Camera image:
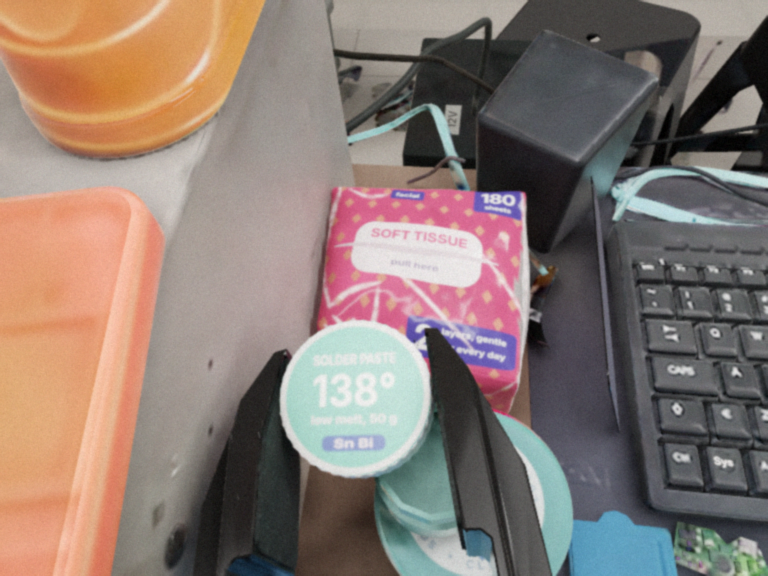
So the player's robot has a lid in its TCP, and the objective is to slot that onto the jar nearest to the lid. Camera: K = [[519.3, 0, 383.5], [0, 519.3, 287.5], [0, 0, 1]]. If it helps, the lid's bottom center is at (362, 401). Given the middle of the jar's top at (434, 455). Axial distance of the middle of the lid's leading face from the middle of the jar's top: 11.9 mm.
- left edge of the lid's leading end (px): (292, 413)
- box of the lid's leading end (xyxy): [292, 331, 435, 478]
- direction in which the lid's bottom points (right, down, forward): [0.13, 0.35, 0.93]
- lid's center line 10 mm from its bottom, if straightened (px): (358, 387)
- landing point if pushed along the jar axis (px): (367, 415)

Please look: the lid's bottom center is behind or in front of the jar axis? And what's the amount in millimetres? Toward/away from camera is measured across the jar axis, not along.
13.4 mm behind

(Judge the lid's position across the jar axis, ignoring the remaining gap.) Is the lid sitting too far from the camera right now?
Yes

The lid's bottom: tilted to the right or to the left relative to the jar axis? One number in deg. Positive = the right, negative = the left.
5

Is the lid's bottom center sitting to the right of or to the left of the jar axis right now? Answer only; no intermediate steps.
left

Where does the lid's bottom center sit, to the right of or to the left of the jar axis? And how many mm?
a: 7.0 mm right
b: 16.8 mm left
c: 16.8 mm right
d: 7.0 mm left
b

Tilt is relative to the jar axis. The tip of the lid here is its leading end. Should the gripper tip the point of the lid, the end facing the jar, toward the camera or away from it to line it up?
Toward the camera

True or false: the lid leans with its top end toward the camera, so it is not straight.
True
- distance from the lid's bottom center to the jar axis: 21.5 mm
